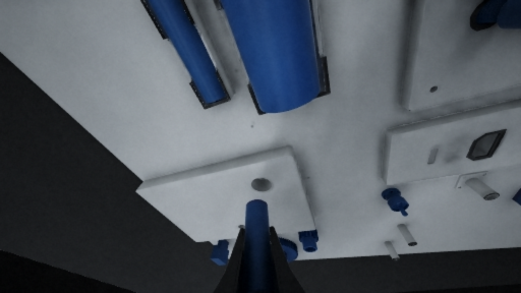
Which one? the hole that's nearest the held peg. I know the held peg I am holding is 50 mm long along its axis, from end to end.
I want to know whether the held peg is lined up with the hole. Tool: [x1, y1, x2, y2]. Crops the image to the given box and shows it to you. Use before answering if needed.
[170, 133, 330, 293]
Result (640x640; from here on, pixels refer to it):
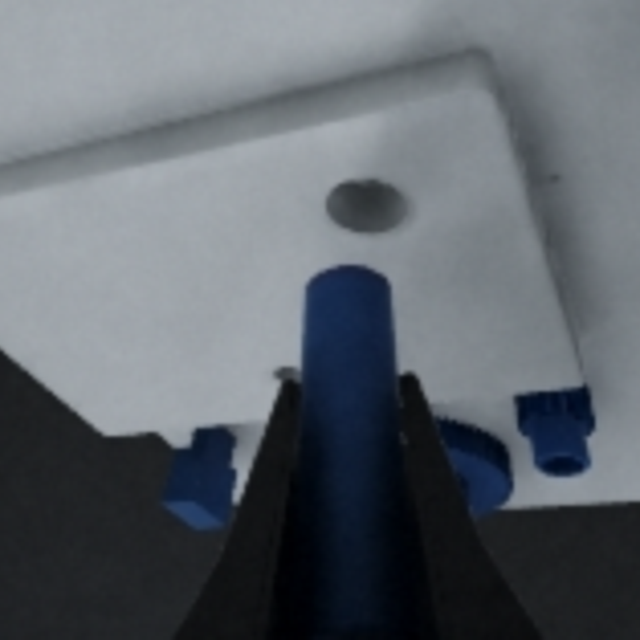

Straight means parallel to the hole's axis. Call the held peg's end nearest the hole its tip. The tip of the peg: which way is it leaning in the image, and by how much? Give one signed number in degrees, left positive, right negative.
7°

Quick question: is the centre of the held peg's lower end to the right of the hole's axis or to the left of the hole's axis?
left

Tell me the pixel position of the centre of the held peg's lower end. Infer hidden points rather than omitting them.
(347, 290)

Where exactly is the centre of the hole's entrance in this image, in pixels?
(366, 207)

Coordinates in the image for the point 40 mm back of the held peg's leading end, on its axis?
(355, 553)

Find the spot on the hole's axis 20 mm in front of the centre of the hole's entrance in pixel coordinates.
(358, 293)

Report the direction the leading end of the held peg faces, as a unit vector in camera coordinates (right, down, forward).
[-0.04, -0.57, 0.82]

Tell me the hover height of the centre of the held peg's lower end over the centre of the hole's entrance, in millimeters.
19.7 mm

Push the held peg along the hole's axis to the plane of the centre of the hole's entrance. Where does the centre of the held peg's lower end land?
(356, 207)

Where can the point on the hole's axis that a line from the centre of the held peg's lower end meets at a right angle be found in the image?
(358, 291)

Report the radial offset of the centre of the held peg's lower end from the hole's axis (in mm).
2.0 mm
